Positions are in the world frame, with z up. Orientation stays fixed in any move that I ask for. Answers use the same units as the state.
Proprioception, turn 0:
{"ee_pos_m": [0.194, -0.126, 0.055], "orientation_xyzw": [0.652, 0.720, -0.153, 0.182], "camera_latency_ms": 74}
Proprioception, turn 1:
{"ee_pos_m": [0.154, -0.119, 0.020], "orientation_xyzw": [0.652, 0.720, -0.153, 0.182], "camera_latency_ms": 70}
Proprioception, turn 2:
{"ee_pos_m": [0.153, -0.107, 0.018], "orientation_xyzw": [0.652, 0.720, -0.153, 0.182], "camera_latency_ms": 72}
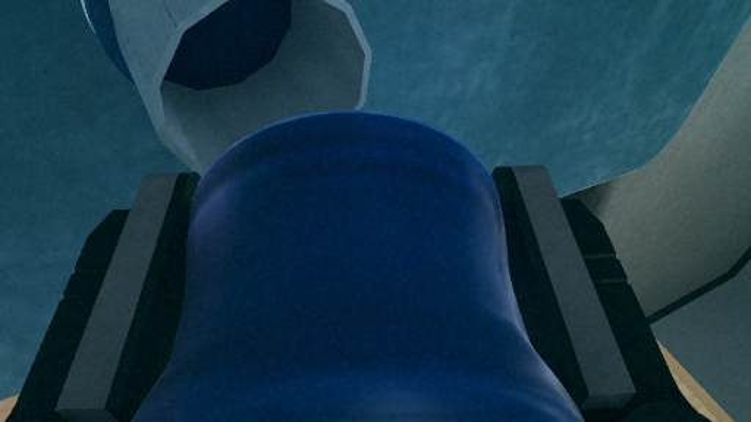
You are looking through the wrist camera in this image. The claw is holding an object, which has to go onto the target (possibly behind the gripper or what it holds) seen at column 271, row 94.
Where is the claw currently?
[0.153, -0.107, 0.018]
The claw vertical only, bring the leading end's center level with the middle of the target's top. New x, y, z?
[0.153, -0.107, -0.011]
